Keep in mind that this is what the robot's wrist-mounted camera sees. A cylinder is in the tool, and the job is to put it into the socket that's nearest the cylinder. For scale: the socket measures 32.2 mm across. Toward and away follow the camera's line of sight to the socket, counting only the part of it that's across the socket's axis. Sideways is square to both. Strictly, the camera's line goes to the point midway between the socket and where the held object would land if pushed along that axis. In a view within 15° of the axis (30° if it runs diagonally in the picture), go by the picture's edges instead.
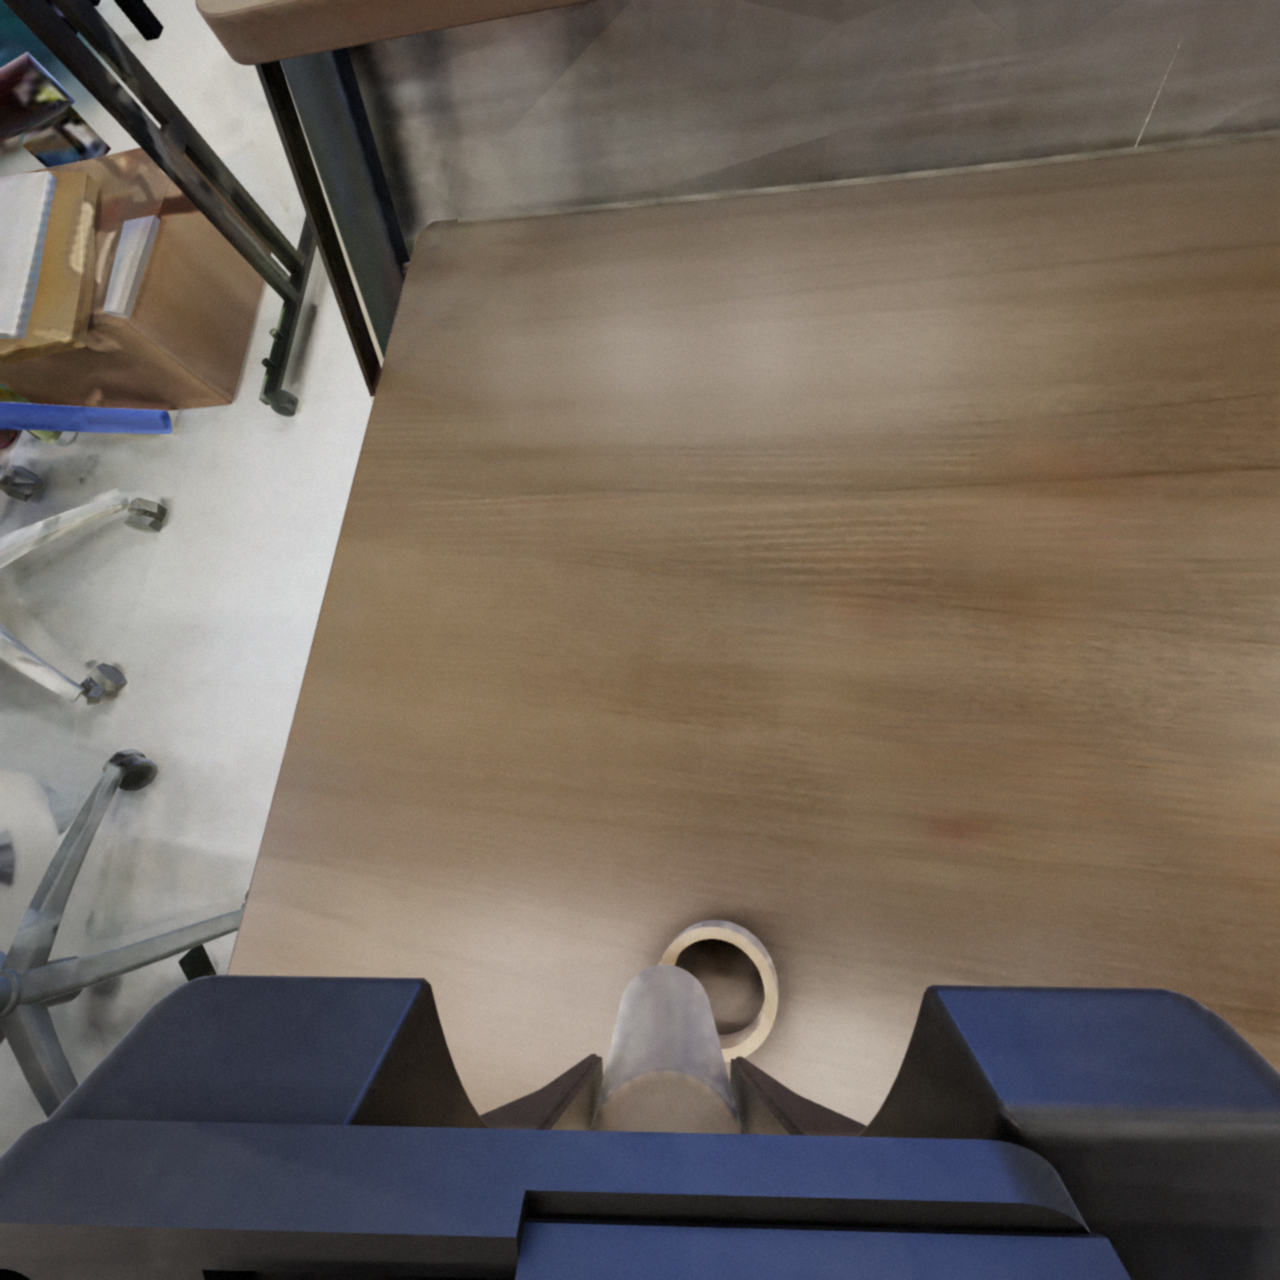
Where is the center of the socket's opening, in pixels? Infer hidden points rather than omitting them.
[714, 992]

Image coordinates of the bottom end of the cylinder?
[665, 1014]

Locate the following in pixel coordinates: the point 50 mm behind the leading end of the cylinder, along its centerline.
[666, 1077]

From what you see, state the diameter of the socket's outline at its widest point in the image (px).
110 px

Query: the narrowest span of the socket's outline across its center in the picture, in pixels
97 px

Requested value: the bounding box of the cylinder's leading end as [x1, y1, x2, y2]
[619, 963, 711, 1067]

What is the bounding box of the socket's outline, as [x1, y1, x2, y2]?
[666, 939, 765, 1048]

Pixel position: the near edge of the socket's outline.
[737, 946]

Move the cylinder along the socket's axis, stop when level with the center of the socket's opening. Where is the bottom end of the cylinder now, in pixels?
[670, 1005]

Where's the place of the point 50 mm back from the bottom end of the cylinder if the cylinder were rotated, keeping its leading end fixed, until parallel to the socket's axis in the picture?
[629, 1074]

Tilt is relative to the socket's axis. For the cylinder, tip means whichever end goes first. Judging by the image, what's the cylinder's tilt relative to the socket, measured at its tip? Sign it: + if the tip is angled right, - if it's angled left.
-9°

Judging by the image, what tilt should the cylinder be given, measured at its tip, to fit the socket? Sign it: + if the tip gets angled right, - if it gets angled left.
9°

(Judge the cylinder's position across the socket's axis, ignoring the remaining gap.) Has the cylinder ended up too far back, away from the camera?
Yes

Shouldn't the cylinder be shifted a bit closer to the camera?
Yes
